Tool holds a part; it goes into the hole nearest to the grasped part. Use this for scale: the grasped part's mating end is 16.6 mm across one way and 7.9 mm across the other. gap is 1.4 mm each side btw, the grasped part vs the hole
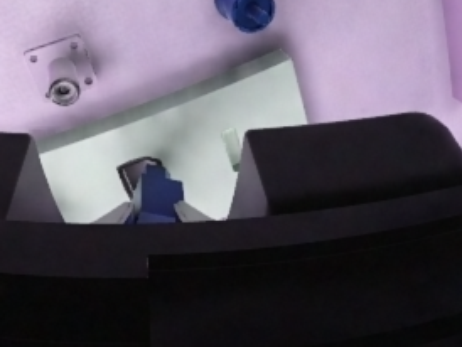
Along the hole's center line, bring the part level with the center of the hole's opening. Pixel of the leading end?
x=148, y=178
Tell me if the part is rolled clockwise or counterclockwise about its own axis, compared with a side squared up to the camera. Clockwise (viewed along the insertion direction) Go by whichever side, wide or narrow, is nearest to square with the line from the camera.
clockwise
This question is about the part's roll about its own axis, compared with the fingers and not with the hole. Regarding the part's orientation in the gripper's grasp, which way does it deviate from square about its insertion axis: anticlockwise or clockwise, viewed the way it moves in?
Clockwise
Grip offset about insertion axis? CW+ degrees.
+17°
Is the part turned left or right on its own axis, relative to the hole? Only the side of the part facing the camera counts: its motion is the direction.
right
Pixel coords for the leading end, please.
x=151, y=187
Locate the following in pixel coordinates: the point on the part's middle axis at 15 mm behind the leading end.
x=152, y=217
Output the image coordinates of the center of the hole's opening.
x=147, y=186
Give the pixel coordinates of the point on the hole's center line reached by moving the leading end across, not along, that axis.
x=151, y=195
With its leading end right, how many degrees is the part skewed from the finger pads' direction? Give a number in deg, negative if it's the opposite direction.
0
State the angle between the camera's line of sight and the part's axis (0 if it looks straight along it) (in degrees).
37 deg
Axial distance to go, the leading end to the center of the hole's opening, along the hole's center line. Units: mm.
5.1 mm
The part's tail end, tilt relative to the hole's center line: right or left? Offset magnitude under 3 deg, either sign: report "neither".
left
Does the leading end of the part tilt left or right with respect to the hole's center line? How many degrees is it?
right, 11 deg
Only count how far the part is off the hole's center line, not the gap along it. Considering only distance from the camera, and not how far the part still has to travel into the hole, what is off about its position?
It is too close to the camera
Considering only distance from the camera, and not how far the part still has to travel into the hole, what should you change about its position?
Move it farther from the camera
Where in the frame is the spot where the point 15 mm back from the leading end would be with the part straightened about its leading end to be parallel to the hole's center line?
x=163, y=216
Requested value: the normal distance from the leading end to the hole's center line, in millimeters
3.2 mm
